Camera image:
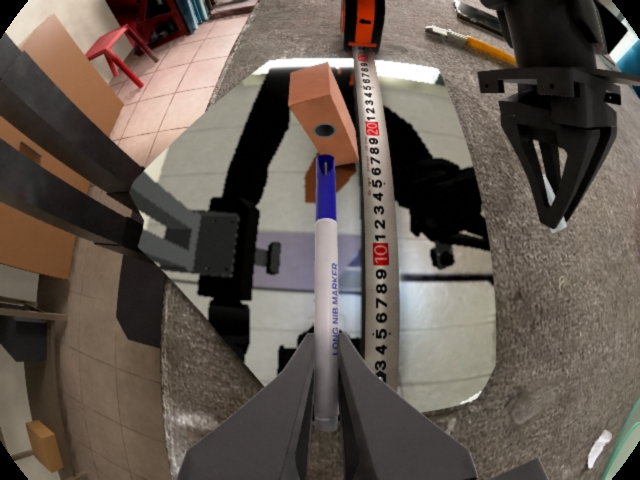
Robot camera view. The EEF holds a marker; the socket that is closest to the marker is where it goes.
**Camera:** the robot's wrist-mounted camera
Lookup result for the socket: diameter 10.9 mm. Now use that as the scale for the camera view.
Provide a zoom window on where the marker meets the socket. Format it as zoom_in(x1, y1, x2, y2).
zoom_in(260, 90, 410, 240)
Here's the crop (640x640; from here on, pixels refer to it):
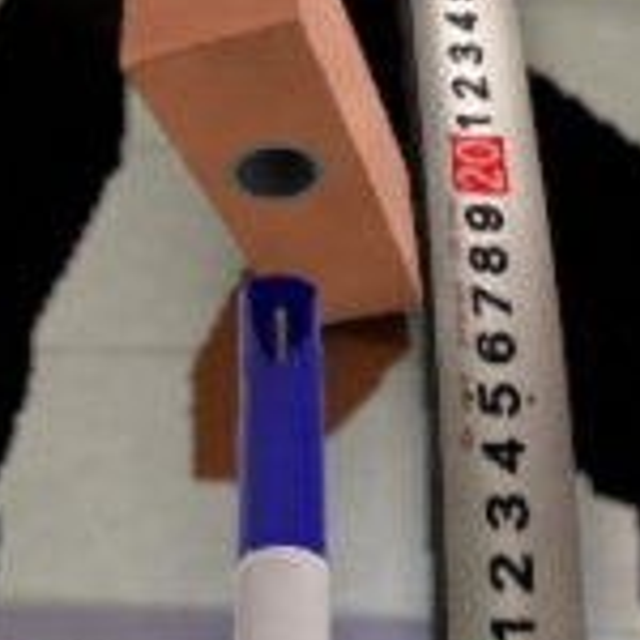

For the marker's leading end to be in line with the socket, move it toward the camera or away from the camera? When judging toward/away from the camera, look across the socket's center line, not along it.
toward

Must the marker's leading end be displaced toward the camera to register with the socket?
yes

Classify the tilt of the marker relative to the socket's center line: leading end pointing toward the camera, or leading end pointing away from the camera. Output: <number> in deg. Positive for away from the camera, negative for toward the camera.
+6

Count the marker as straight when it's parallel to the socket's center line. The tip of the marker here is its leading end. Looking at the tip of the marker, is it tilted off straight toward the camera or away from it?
Away
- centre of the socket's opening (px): (275, 173)
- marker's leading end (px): (279, 297)
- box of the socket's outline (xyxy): [234, 147, 316, 198]
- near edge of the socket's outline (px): (274, 147)
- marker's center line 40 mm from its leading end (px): (281, 579)
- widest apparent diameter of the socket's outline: 82 px
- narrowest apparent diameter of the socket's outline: 50 px
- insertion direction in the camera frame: [-0.02, -0.97, 0.26]
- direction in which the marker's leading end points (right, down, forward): [0.00, -0.93, 0.36]
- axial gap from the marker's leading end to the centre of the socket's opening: 17.6 mm
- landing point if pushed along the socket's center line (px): (275, 191)
